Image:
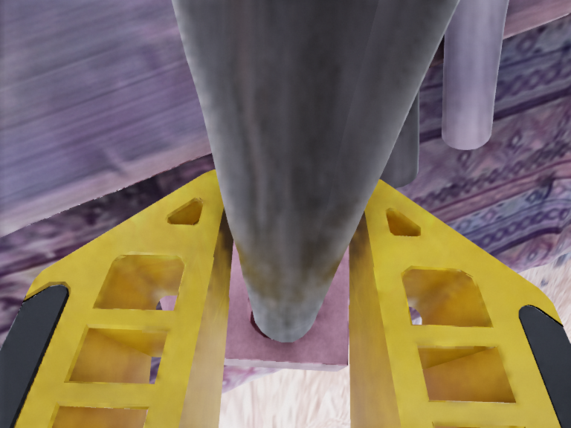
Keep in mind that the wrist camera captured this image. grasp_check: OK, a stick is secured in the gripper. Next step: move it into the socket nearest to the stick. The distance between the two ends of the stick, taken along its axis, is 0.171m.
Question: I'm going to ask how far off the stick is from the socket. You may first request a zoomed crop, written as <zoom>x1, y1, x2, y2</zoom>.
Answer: <zoom>190, 230, 370, 410</zoom>
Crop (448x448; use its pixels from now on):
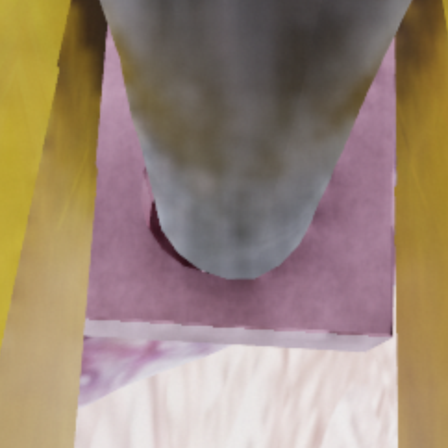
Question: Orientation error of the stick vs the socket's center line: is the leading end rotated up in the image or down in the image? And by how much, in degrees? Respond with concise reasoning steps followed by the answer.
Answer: Leading end at (235, 199)
50 mm back along its center line: (242, 115)
If it were straight, that would be at (245, 113)
The difference has a component of 1.6 px down in the image
At about 9.52 px/mm, that's 1.6 / 9.52 = 0.2 mm
Its tail end leans asin(0.2 / 50) = 0° that way
Answer: 0°
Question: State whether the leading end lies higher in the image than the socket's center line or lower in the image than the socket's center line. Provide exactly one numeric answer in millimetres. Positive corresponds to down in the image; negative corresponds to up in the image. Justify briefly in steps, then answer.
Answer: Leading end at (235, 199), socket at (219, 193)
Gap along the axis ≈ 13.6 mm
Pushed straight in, it lands at (233, 215)
Its miss has a component of 21.2 px down in the image
Scale that way ≈ 6.69 px/mm
Offset = 21.2 / 6.69 = 3.2 mm
Answer: 3.2
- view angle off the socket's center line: 10°
